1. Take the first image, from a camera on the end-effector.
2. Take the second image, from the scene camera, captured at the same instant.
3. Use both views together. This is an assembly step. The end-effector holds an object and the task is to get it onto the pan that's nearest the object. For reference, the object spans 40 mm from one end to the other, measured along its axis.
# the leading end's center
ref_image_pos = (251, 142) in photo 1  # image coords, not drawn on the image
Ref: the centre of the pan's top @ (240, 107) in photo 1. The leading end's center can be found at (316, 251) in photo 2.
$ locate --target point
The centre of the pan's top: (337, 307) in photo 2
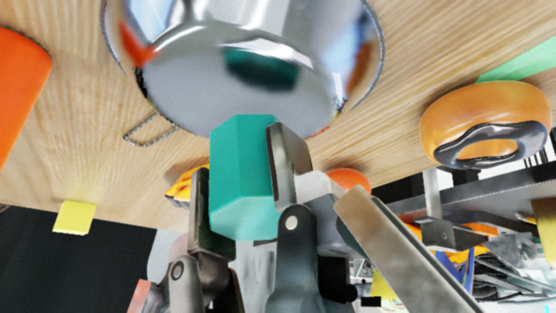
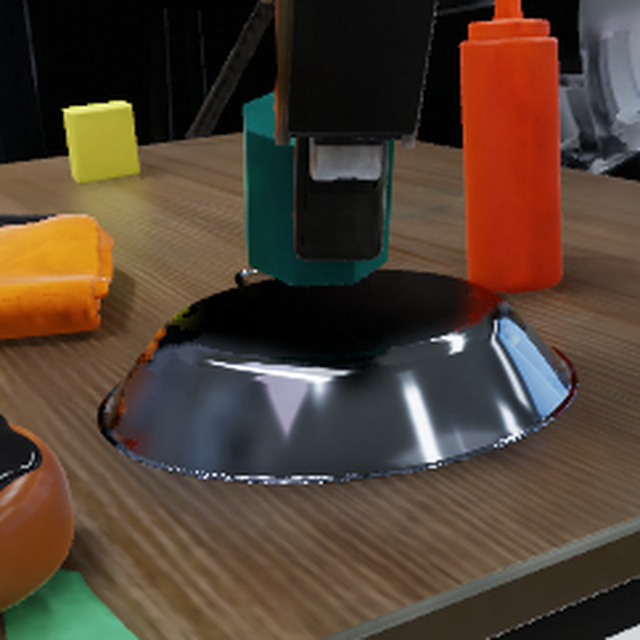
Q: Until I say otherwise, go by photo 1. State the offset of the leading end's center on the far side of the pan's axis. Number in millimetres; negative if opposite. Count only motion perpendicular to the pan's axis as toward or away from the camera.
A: 0.1
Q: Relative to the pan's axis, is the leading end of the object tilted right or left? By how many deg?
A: Left, 9 deg
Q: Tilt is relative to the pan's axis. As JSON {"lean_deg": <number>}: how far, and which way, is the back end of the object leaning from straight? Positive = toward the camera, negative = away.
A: {"lean_deg": 14}
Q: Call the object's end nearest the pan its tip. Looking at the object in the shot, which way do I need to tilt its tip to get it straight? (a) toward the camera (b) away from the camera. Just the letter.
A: a
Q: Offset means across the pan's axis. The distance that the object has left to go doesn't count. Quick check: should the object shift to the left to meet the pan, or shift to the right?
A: It should shift to the left.
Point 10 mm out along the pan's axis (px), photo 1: (237, 125)
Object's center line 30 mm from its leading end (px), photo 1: (256, 199)
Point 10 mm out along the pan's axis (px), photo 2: (335, 272)
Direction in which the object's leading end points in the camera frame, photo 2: [-0.07, 0.84, 0.54]
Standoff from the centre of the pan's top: 17.8 mm
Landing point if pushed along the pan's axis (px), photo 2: (320, 313)
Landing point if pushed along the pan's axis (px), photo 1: (255, 109)
